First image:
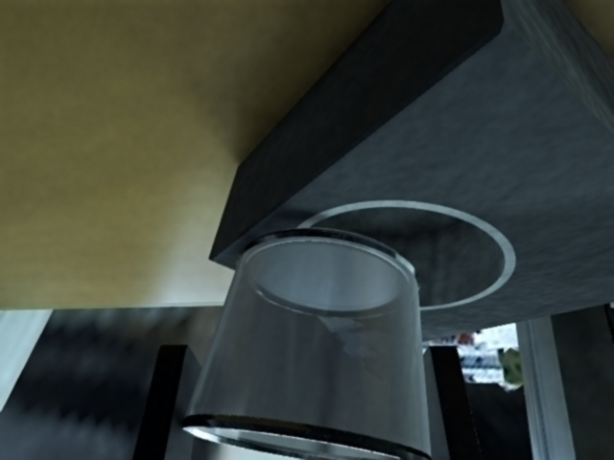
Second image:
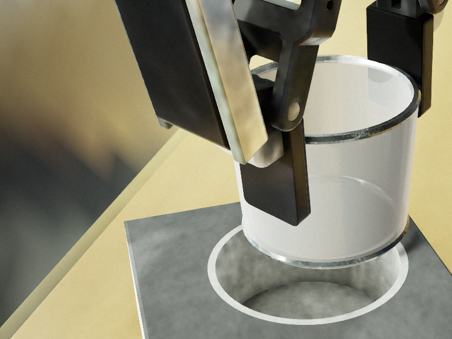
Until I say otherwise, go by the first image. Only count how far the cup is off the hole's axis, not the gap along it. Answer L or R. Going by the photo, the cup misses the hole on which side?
L

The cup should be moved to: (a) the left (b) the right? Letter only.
b

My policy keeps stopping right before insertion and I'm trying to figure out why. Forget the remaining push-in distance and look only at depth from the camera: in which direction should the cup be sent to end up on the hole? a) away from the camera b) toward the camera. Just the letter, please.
b

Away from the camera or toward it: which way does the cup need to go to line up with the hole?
toward

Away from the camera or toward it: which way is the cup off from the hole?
away
